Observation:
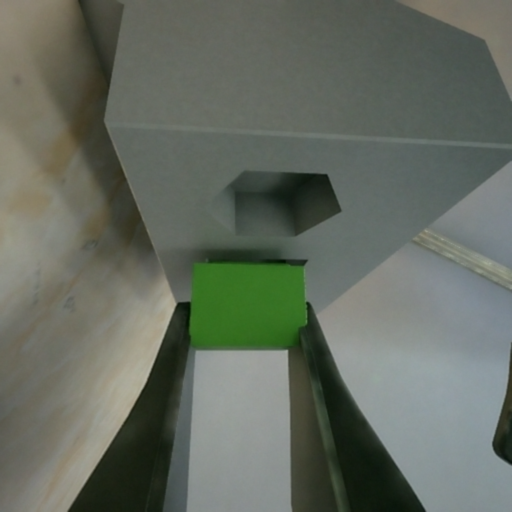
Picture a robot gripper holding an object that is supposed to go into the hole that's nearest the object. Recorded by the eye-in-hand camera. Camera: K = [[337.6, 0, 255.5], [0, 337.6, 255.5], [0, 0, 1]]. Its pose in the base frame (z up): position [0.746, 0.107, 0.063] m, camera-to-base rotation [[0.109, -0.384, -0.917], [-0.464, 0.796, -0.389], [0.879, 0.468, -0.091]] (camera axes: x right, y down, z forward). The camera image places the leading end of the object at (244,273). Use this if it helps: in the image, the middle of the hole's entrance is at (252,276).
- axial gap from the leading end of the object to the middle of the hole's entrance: 3.4 mm
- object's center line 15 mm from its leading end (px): (244,319)

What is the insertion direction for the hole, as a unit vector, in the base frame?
[0.00, -0.87, -0.50]

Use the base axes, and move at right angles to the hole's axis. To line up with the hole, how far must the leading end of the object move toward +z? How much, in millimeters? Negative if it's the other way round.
3.4
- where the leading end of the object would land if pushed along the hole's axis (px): (244,263)

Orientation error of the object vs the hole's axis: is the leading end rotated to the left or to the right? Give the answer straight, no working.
right

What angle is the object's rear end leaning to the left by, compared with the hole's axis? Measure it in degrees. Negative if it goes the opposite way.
2
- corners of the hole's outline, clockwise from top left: (205,258), (308,259), (287,289), (207,289)

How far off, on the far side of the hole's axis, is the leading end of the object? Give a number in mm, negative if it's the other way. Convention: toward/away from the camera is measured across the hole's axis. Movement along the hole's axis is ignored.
-12.9

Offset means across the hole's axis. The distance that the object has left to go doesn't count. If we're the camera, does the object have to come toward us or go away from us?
away from us
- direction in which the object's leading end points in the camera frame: [0.00, -0.95, 0.30]
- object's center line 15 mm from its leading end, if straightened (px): (246,318)

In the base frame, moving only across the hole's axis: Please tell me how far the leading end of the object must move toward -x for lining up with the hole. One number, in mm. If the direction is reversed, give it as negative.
12.6

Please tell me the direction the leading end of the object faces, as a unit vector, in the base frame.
[0.09, -0.87, -0.48]

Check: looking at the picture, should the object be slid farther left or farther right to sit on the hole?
Farther right

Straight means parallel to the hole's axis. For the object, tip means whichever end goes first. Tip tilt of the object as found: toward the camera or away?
As found, the tip is tilted 5° toward the camera.
